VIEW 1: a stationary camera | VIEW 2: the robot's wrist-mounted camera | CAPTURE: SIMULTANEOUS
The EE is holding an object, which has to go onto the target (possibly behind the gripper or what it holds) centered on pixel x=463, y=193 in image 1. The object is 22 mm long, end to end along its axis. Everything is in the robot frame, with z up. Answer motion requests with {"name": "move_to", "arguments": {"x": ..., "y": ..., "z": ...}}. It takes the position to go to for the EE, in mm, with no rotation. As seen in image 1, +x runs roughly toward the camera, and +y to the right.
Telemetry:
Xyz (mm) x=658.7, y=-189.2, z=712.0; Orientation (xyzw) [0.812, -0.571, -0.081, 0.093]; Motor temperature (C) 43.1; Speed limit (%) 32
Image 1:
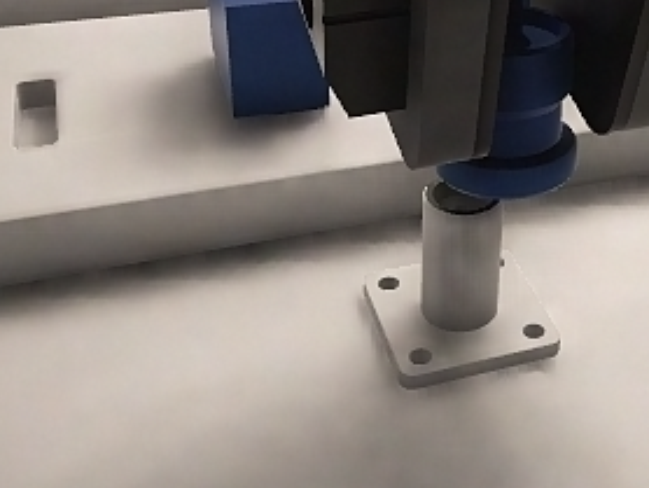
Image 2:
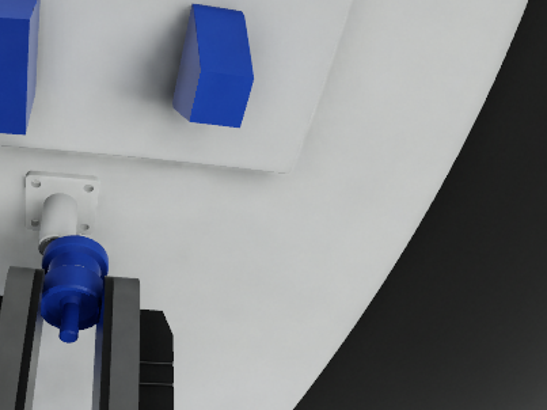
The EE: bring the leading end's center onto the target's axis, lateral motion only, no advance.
{"name": "move_to", "arguments": {"x": 660.1, "y": -193.4, "z": 712.0}}
